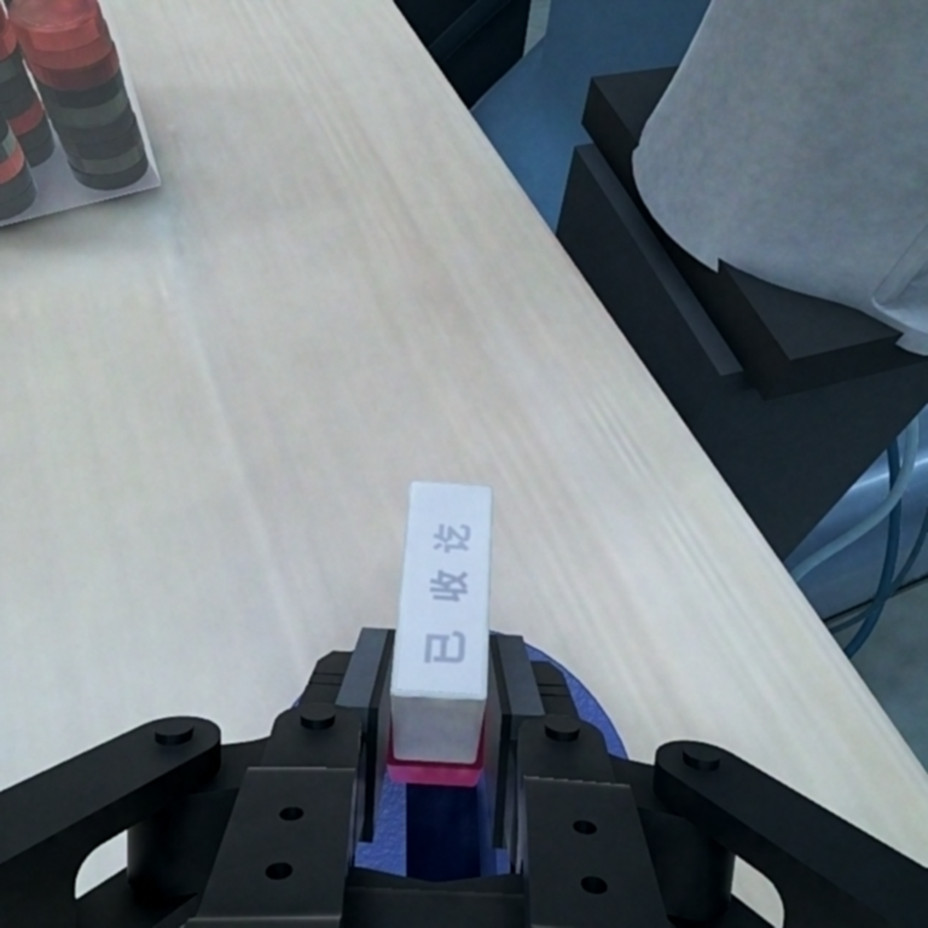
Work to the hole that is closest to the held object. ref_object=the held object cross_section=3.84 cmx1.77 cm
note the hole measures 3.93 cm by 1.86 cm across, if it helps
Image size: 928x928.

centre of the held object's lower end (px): x=439, y=689
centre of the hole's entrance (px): x=450, y=808
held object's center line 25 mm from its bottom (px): x=441, y=657
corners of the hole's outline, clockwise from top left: x=406, y=715, x=488, y=714, x=499, y=912, x=405, y=915
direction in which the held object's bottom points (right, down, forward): [-0.04, 0.48, 0.87]
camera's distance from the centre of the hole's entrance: 18.6 cm

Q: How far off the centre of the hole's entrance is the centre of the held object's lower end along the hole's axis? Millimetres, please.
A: Unclear from nearly end-on: roughly 0 to 17 mm. A look from the side would help.
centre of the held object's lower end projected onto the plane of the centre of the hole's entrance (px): x=436, y=703

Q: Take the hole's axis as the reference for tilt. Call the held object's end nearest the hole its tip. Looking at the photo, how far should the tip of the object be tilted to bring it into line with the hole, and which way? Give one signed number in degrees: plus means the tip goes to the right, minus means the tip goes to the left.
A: -1.9°

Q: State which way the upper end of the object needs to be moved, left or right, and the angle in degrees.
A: Right, 1.9 degrees

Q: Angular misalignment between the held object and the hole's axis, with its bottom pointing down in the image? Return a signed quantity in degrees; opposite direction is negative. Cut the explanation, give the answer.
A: -4.2

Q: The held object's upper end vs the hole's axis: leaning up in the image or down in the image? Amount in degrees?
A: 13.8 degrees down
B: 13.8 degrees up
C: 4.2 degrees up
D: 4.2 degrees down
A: D

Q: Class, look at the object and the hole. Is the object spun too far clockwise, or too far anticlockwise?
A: clockwise

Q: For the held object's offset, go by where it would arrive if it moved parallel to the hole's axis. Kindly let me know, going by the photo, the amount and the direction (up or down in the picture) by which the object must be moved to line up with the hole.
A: Down, 22.1 mm
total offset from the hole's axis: 22.3 mm
